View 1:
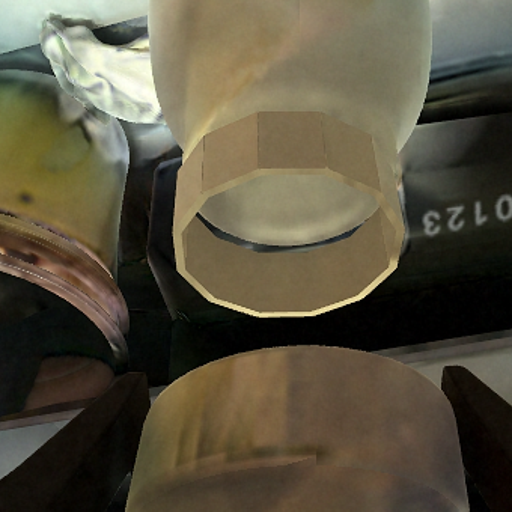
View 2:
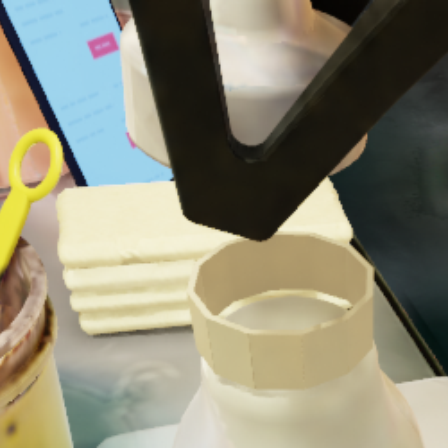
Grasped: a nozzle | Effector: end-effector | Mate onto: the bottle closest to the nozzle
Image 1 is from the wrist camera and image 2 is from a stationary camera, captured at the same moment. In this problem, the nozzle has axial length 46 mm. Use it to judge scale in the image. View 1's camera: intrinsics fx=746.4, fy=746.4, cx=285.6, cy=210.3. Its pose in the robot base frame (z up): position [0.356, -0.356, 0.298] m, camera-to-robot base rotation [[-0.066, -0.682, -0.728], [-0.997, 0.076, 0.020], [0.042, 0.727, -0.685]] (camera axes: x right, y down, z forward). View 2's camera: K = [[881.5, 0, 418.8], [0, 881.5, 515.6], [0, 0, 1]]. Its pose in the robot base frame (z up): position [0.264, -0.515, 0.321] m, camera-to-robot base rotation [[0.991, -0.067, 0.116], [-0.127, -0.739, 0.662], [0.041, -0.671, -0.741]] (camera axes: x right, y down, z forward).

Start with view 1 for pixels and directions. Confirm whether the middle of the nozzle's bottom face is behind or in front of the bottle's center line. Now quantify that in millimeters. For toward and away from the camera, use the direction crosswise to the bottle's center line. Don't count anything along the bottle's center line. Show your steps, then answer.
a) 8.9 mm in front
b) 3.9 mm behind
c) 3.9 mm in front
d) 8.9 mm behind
View 1: leading end at (298, 428), bottle at (288, 250)
View 2: leading end at (248, 135), bottle at (281, 279)
Let g be the gap along the axis, d the offset away from view 1's camera, and s the offset to the right in view 1
s ≈ 0.0 mm
In view 1 it looks 25.7 mm out along the axis: 0.76 g + 0.65 d = 25.7
In view 2 it looks -3.9 mm across the axis (right is positive): -1.0 d - 0.05 s = -3.9
Solving: g = 30.5 mm, d = 3.9 mm
Answer: b

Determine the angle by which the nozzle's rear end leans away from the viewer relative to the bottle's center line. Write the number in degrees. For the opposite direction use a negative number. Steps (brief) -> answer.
If it were straight, the nozzle would be seen about 63° from end-on
It's seen about 58° from end-on
Its rear end leans 63 - 58 = 5° toward the viewer, so its leading end points away from the viewer
Answer: -5

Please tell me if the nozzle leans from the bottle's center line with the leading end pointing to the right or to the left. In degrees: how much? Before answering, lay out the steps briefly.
Leading end at (298, 428)
10 mm back along its center line: (300, 494)
If it were straight, that would be at (302, 497)
The difference has a component of 1.5 px to the left
At about 7.44 px/mm, that's 1.5 / 7.44 = 0.2 mm
Its rear end leans asin(0.2 / 10) = 1° that way, so its leading end points to the right
Answer: right, 1°
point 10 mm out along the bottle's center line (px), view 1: (291, 298)
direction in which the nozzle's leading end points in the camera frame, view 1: [-0.02, -0.66, 0.75]
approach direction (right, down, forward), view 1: [-0.04, -0.73, 0.69]
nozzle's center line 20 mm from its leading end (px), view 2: (247, 15)
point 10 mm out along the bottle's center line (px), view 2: (278, 235)
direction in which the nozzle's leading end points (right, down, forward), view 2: [-0.13, 0.69, 0.71]
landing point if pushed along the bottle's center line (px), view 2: (263, 279)
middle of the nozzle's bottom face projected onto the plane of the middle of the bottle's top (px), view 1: (289, 265)

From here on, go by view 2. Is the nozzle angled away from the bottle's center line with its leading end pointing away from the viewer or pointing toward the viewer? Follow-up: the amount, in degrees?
toward, 1°

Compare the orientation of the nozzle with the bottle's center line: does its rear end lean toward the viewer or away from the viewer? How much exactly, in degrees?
away, 1°

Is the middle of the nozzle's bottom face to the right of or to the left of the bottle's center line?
left

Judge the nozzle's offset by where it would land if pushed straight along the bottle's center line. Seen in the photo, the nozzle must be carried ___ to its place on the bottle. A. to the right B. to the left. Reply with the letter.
A
